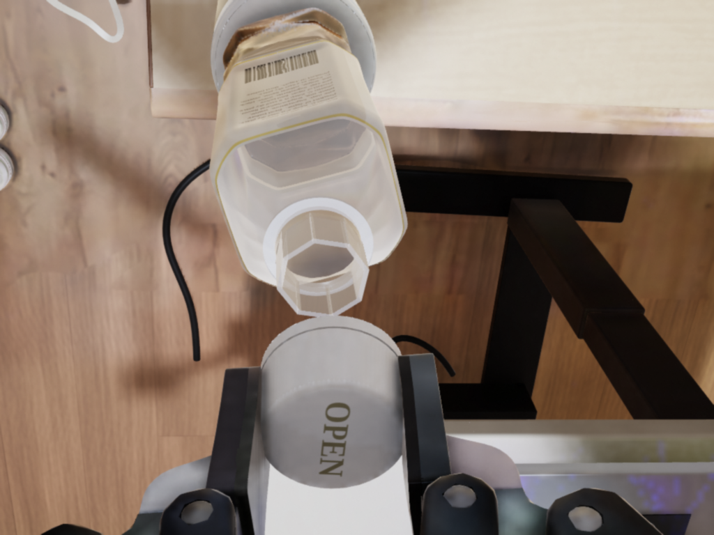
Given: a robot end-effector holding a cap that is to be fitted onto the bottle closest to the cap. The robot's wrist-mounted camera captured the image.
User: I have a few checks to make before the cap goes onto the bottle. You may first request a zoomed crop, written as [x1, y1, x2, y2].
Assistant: [160, 155, 540, 535]
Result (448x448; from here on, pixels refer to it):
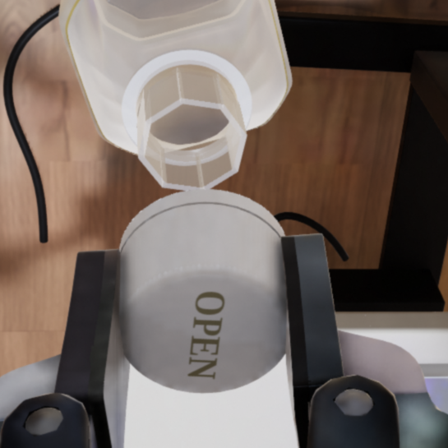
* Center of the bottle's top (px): [192, 146]
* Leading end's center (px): [203, 255]
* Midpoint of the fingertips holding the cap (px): [205, 282]
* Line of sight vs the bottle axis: 29°
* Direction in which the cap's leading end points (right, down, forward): [-0.04, -0.55, 0.84]
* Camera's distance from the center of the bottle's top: 23.7 cm
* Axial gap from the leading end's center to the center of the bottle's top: 53.3 mm
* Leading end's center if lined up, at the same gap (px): [211, 283]
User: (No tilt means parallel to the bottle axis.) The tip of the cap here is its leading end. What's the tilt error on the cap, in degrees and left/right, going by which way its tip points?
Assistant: 4° right
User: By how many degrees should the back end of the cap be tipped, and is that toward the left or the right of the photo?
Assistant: 4°, toward the right.
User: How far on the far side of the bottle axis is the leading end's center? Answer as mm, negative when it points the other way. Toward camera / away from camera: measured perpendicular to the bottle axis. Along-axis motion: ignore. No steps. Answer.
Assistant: -6.6
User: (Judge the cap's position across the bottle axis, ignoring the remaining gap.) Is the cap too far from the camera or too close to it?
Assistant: Too close to the camera, by 6.6 mm.
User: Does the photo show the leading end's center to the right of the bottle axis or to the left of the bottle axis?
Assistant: Left
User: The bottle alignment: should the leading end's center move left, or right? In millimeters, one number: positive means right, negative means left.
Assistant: 0.7
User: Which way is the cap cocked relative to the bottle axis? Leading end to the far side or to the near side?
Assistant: Near side
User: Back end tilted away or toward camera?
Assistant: away
